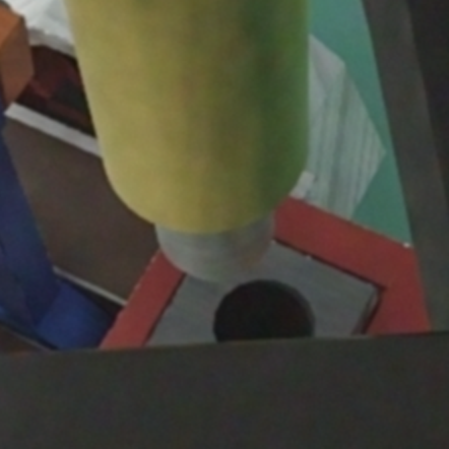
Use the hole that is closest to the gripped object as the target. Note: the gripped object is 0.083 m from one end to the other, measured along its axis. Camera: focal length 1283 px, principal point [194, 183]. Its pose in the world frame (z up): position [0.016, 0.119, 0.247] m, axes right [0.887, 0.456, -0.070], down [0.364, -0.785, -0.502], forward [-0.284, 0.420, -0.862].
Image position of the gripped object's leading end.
[217, 238]
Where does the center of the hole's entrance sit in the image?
[264, 325]
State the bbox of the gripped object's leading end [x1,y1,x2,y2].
[164, 193, 269, 285]
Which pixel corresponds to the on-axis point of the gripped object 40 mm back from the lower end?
[192, 35]
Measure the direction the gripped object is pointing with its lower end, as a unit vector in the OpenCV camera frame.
[0.07, 0.51, 0.85]
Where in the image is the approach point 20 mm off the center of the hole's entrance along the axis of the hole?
[260, 262]
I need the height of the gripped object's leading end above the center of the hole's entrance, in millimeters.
33.1 mm
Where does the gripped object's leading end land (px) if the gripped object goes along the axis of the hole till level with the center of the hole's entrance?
[230, 345]
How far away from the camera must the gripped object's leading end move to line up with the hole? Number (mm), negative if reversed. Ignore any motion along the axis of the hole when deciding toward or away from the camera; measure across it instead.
2.8
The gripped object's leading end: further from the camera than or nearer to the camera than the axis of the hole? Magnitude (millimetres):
nearer, 2.8 mm
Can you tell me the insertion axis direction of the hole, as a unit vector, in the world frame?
[0.00, 0.00, -1.00]
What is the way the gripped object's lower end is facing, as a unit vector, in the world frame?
[0.01, -0.01, -1.00]
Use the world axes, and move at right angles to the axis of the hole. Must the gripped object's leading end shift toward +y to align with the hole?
yes
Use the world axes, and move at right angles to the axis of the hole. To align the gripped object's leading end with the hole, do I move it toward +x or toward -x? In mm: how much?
+x, 3.0 mm
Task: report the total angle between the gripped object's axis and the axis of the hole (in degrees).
1°
